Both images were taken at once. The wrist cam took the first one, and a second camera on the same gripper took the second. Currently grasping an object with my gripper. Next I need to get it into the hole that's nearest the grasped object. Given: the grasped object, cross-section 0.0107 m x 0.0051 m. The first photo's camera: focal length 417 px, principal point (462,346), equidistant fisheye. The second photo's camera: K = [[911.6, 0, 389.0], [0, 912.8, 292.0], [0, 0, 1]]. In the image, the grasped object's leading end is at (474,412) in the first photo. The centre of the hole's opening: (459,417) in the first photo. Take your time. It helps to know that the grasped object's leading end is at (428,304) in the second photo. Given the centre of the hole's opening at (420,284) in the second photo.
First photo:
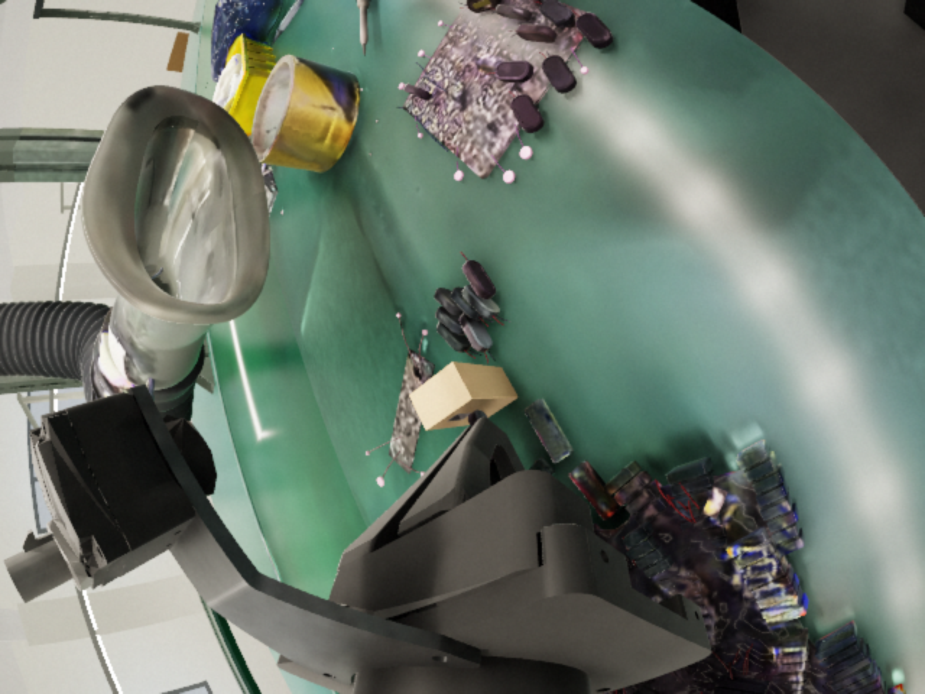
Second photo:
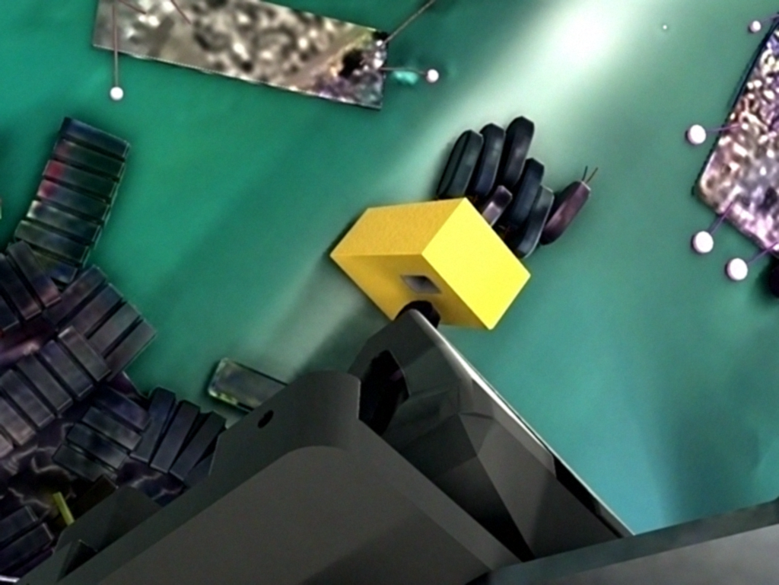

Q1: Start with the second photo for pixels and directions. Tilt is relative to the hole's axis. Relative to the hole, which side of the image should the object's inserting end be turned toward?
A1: Right

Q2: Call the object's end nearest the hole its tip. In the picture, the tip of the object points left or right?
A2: left

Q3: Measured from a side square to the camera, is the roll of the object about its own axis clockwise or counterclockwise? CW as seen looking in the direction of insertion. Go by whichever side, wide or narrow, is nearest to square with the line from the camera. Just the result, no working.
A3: clockwise

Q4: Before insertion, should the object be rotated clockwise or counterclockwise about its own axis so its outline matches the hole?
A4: counterclockwise

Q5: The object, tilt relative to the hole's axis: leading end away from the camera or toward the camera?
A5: away

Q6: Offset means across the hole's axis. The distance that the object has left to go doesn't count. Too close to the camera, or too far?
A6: Too far.

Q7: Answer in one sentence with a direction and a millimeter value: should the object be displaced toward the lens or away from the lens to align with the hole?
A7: It should be displaced 5 mm toward the lens.
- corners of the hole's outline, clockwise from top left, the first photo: (447,421), (457,414), (471,413), (461,419)
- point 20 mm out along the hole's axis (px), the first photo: (481,459)
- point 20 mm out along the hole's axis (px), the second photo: (369,351)
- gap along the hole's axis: 1 mm
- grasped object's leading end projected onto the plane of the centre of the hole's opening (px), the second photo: (430,301)
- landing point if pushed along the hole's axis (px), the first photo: (473,409)
